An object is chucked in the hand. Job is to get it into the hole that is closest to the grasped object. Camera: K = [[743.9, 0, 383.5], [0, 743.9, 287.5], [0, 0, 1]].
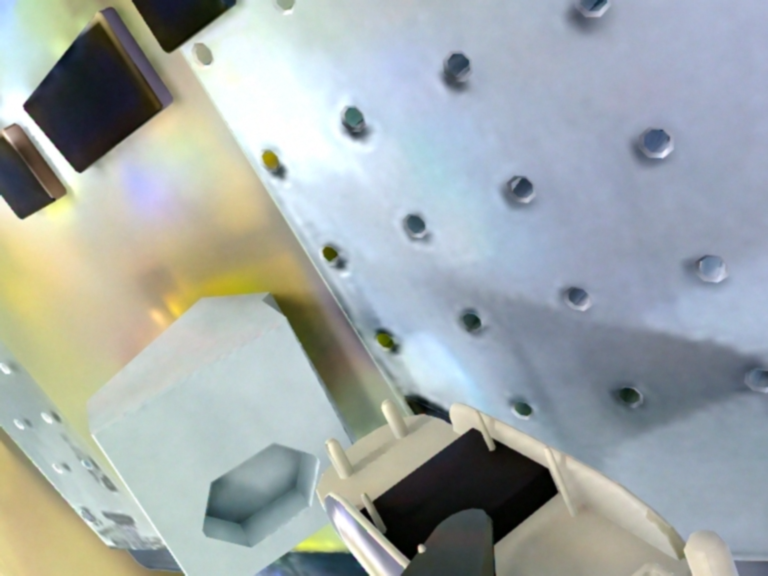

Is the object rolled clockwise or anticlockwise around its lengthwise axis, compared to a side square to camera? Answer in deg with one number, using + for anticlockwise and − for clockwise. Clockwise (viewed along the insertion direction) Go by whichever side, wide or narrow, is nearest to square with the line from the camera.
-21

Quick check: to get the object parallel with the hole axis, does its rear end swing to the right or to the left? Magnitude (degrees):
3 deg left

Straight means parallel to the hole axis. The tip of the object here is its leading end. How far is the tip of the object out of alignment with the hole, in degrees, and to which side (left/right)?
3 degrees, left

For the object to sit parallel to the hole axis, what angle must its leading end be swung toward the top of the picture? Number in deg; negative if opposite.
1

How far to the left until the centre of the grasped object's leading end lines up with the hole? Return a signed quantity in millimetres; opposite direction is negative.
16.4

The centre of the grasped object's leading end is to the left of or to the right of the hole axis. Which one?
Right

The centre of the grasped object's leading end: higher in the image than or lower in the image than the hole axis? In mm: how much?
15.6 mm higher

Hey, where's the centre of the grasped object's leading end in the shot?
[359, 444]

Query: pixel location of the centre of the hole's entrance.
[262, 495]

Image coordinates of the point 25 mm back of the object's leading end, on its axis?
[418, 489]

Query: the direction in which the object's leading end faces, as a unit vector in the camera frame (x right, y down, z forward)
[-0.44, -0.13, 0.89]

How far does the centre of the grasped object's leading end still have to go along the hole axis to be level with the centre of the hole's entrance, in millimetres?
17.3 mm

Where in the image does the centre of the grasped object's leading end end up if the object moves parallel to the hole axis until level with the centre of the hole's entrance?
[331, 417]

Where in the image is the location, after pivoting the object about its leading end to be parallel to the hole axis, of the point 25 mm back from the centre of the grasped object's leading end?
[411, 493]
